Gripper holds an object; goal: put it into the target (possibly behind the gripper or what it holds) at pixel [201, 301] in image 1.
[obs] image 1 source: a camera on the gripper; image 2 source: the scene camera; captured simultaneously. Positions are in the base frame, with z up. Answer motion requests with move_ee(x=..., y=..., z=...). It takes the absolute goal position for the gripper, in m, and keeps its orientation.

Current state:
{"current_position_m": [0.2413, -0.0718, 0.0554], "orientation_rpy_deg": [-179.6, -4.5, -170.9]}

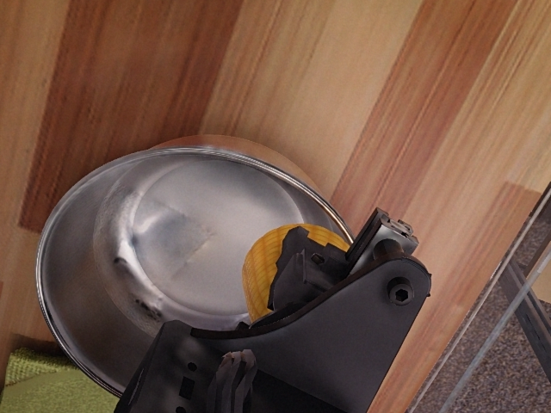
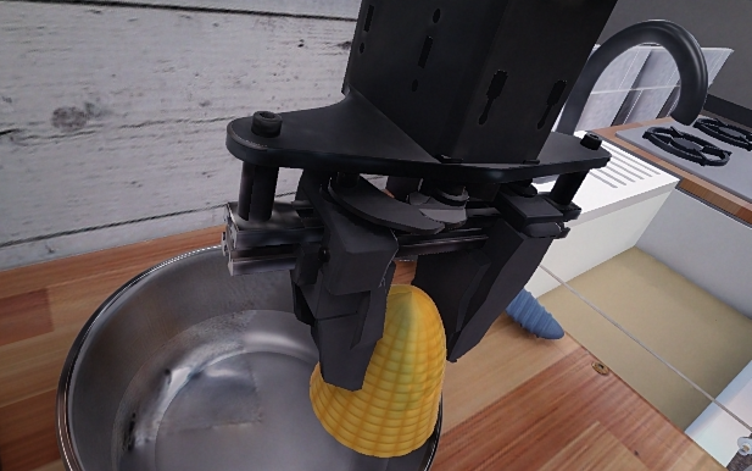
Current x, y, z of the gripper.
[0.2413, -0.0718, 0.0554]
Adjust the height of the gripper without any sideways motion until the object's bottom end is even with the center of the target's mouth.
move_ee(x=0.2413, y=-0.0718, z=0.0537)
